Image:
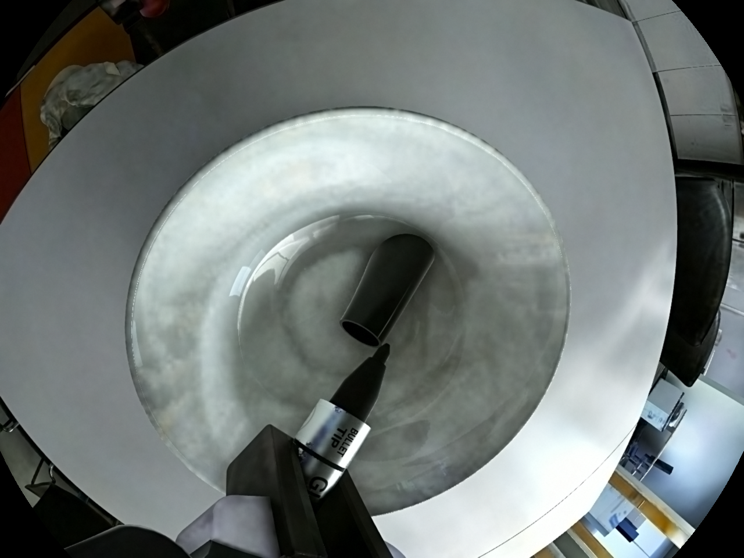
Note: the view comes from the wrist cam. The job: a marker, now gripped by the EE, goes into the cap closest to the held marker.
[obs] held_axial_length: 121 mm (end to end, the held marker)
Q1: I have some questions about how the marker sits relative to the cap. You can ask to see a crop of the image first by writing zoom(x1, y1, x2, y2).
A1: zoom(300, 250, 500, 450)
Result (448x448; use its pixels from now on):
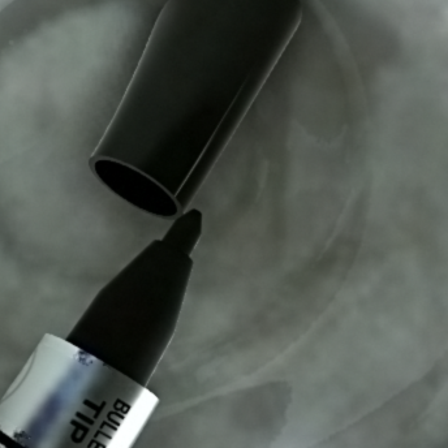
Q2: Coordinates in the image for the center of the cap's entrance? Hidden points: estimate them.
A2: (135, 188)
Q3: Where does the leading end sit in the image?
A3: (197, 210)
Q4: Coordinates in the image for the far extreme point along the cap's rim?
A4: (129, 202)
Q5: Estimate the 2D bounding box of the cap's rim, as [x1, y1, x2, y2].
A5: [94, 160, 176, 215]
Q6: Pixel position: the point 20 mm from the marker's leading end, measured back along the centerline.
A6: (118, 342)
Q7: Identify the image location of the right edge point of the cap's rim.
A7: (176, 213)
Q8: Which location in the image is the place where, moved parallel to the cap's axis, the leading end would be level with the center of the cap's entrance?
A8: (201, 205)
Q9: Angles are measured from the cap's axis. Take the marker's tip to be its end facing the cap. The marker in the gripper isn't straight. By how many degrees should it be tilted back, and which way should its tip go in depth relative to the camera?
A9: 3°, tip toward the camera
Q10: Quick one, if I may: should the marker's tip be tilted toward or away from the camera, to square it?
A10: Toward
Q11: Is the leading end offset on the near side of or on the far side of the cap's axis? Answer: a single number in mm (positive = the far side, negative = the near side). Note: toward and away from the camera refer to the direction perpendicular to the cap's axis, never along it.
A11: -7.9
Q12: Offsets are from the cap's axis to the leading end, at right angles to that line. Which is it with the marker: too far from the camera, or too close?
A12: Too close to the camera, 7.9 mm.
